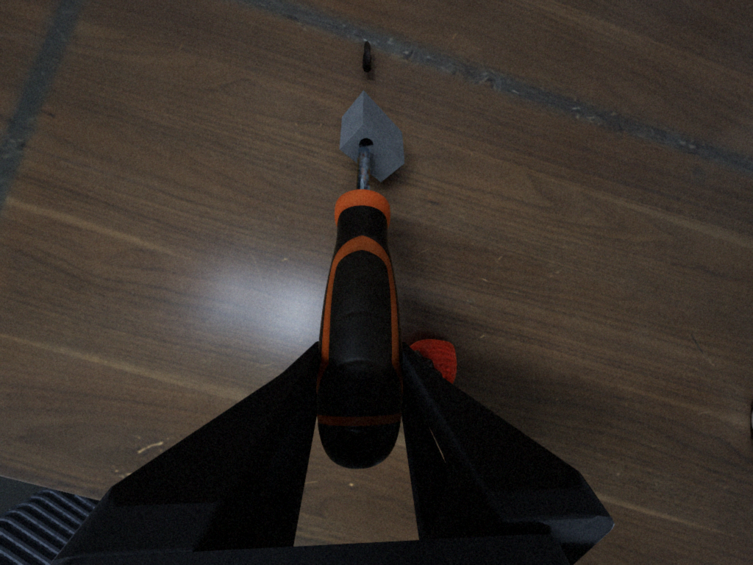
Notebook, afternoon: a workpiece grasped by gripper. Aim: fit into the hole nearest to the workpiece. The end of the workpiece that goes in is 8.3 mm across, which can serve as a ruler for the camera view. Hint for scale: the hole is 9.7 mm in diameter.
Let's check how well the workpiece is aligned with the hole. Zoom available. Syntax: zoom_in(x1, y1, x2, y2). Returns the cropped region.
zoom_in(290, 100, 390, 200)
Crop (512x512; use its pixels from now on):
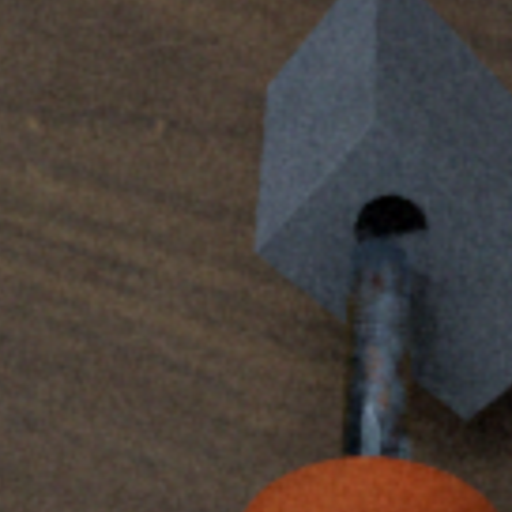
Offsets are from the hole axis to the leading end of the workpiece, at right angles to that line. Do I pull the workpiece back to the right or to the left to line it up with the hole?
right
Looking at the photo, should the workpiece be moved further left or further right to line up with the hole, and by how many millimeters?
Further right, 1.5 mm
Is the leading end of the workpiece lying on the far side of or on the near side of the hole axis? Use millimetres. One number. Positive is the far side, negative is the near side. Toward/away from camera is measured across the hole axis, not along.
2.1
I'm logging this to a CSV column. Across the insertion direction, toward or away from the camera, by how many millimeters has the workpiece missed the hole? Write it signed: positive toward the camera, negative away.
-2.1
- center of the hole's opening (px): [391, 231]
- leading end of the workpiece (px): [379, 266]
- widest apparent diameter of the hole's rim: 74 px
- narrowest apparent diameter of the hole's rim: 69 px
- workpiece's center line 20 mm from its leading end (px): [377, 375]
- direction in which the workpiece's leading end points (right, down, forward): [-0.01, -0.91, 0.41]
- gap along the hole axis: 4.2 mm
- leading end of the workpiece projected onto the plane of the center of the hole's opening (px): [379, 245]
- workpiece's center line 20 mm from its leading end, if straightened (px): [377, 376]
